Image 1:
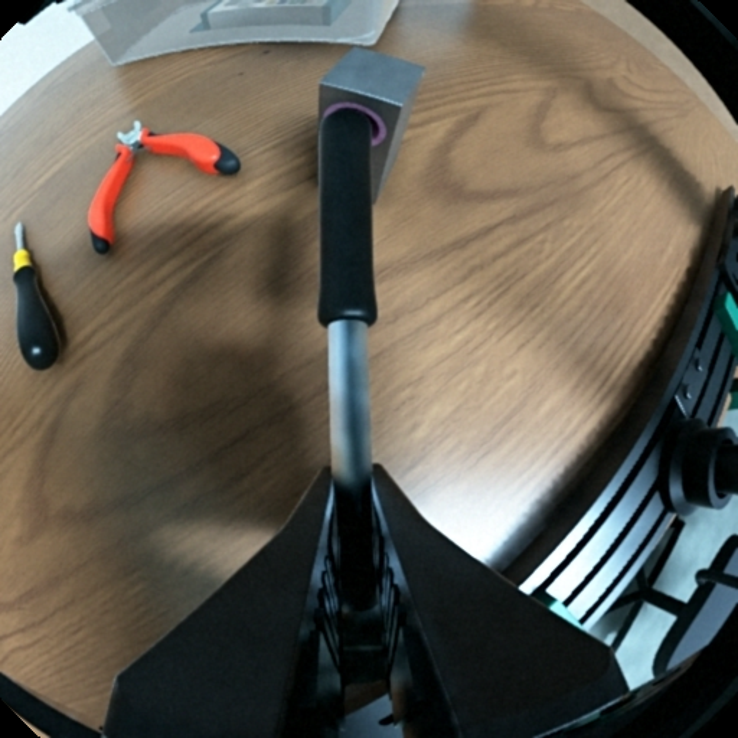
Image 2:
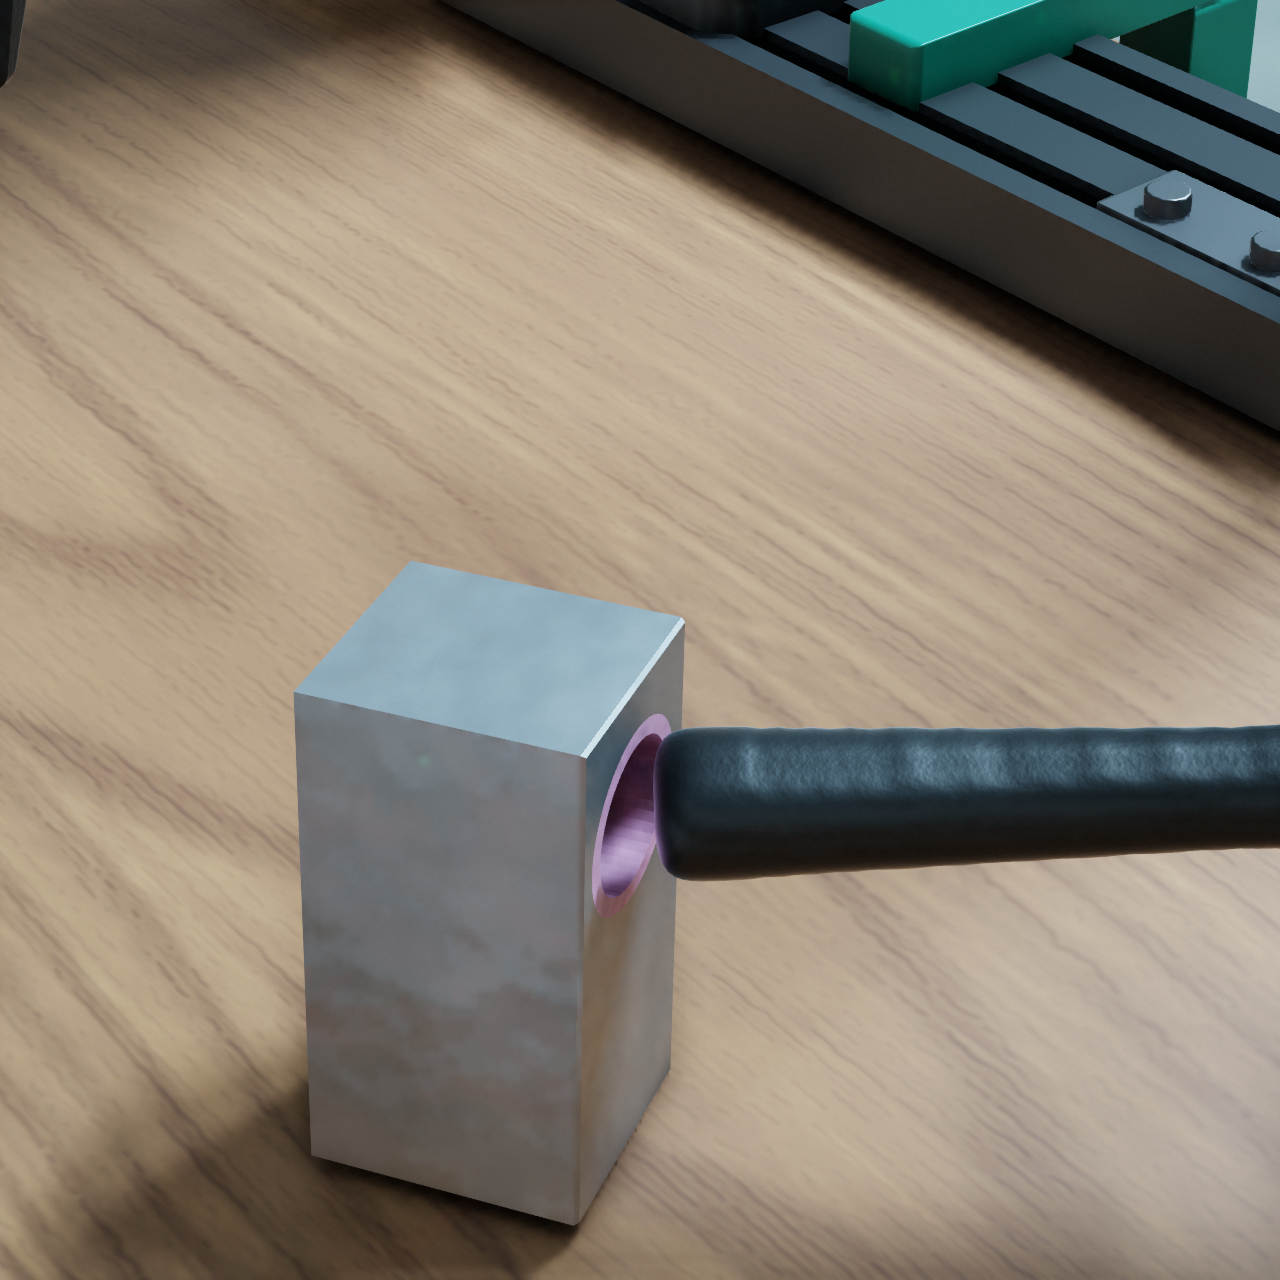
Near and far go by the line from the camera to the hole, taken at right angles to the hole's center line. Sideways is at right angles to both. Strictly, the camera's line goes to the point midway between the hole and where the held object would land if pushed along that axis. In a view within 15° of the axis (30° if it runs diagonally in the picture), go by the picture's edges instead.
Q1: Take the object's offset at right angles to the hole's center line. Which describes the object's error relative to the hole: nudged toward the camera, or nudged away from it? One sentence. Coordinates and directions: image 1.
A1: It's nudged toward the camera.

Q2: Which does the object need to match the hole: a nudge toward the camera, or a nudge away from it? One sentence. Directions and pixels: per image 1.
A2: It needs a nudge away from the camera.

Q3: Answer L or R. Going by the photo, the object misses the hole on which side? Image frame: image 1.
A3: L

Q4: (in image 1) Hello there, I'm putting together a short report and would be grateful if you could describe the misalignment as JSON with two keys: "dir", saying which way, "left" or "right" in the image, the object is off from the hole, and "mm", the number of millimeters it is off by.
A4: {"dir": "left", "mm": 3.7}

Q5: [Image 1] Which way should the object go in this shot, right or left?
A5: It should go right.

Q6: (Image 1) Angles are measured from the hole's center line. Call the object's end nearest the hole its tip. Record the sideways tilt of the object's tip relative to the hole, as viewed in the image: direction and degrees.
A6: Left, 20°

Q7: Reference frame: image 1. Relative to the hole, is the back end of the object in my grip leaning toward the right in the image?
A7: Yes

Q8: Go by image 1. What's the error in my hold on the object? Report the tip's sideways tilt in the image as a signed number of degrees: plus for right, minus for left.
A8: -20°
